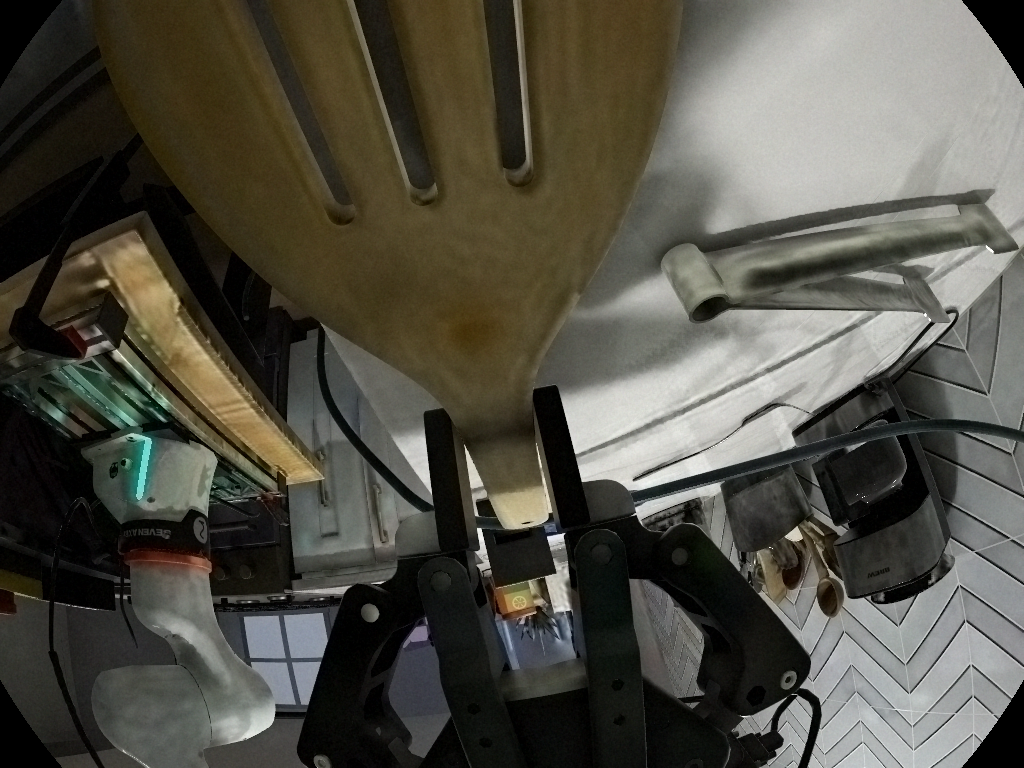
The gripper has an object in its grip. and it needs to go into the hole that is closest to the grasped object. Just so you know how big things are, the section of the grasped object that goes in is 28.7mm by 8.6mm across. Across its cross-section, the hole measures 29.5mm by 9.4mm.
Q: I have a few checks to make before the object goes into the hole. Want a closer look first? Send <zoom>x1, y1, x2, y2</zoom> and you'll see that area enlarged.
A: <zoom>470, 470, 590, 590</zoom>
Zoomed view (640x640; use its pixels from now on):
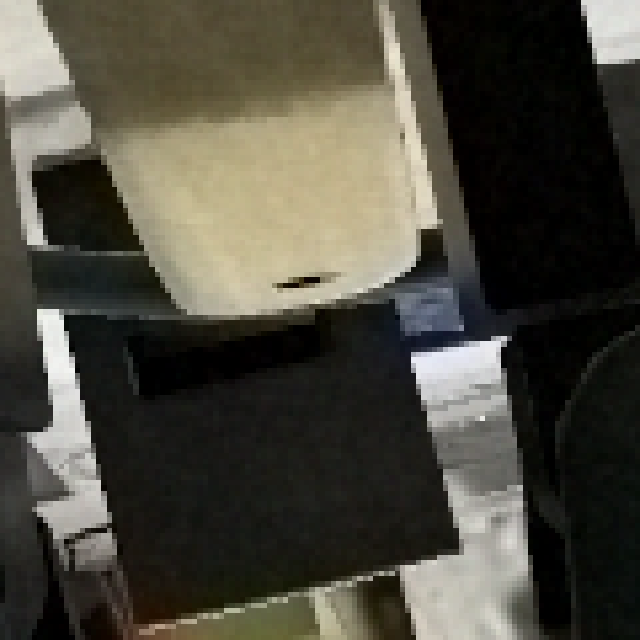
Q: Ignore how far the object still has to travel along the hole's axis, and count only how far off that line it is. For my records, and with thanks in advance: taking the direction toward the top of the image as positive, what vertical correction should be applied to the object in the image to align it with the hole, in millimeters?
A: -2.9 mm
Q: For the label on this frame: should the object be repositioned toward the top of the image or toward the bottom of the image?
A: Bottom
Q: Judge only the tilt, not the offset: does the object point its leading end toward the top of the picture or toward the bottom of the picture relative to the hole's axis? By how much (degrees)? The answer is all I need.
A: 1° down
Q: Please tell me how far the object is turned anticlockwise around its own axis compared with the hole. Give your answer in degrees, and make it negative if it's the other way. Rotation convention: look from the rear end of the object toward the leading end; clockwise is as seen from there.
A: -3
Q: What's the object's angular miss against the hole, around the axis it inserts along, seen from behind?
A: 3 degrees clockwise
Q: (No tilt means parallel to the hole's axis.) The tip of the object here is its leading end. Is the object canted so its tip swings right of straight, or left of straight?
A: Right
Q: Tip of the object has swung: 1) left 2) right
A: 2
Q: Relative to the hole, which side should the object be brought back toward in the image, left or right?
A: Left
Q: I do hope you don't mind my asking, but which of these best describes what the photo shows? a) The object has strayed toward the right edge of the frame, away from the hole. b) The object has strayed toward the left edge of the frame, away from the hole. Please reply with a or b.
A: a
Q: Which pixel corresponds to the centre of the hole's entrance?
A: (229, 345)
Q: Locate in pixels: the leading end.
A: (298, 275)
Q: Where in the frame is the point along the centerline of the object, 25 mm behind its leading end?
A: (286, 237)
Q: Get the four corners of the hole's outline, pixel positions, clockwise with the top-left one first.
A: (121, 337), (321, 290), (337, 352), (135, 399)
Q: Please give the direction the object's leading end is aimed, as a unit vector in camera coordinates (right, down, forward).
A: [0.09, 0.49, 0.87]
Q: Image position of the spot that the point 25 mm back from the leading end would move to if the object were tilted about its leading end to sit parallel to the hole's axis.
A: (303, 240)
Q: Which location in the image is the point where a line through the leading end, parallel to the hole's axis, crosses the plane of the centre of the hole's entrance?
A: (291, 325)
